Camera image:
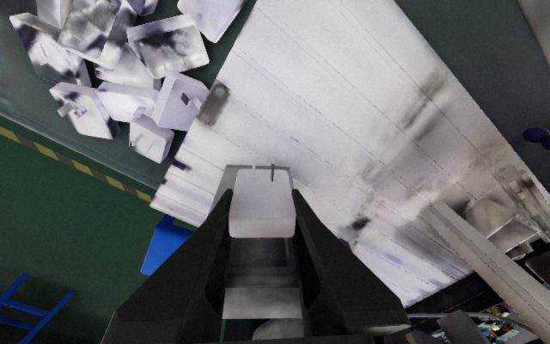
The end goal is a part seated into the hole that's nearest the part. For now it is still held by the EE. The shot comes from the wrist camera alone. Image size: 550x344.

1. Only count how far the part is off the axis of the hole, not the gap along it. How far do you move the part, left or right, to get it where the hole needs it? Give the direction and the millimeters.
2 mm left
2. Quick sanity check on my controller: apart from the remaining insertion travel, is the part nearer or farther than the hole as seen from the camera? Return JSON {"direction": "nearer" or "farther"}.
{"direction": "farther"}
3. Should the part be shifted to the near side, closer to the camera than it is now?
Yes
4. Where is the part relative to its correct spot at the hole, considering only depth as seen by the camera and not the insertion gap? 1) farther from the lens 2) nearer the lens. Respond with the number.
1
